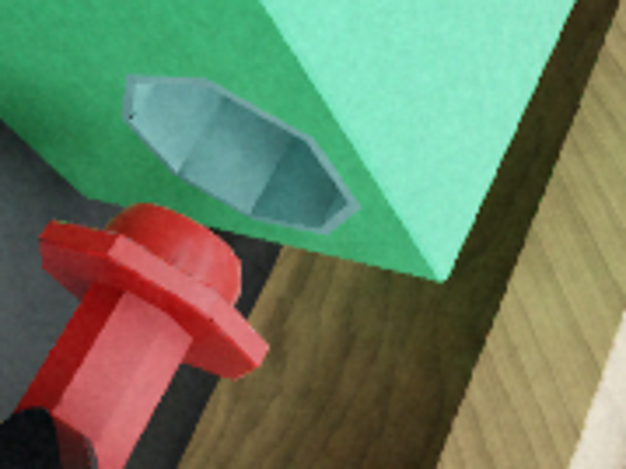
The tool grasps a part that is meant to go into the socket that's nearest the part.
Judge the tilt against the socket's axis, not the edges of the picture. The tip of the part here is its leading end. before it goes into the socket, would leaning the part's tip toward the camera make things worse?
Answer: no
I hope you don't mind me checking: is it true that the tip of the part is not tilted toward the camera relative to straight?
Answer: Yes
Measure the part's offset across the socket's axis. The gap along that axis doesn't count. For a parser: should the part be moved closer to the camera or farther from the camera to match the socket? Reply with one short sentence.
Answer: It should be moved farther from the camera.
